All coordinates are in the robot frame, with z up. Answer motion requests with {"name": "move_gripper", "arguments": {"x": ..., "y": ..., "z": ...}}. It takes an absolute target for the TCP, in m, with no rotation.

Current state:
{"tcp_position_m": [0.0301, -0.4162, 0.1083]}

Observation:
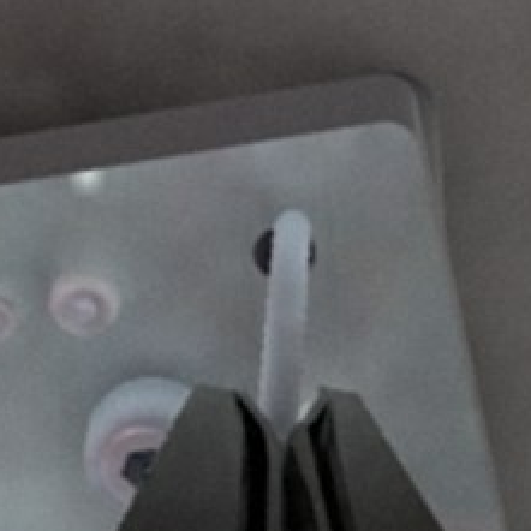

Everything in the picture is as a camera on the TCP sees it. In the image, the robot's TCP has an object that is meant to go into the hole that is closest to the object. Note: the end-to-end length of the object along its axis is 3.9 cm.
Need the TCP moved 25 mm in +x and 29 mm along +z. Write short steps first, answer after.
Now at [0.0301, -0.4162, 0.1083]
Move by [0.0250, 0.0000, 0.0290]
x: 0.0301 + 0.0250 = 0.0551
y: -0.4162 + 0.0000 = -0.4162
z: 0.1083 + 0.0290 = 0.1373
=> {"name": "move_gripper", "arguments": {"x": 0.0551, "y": -0.4162, "z": 0.1373}}
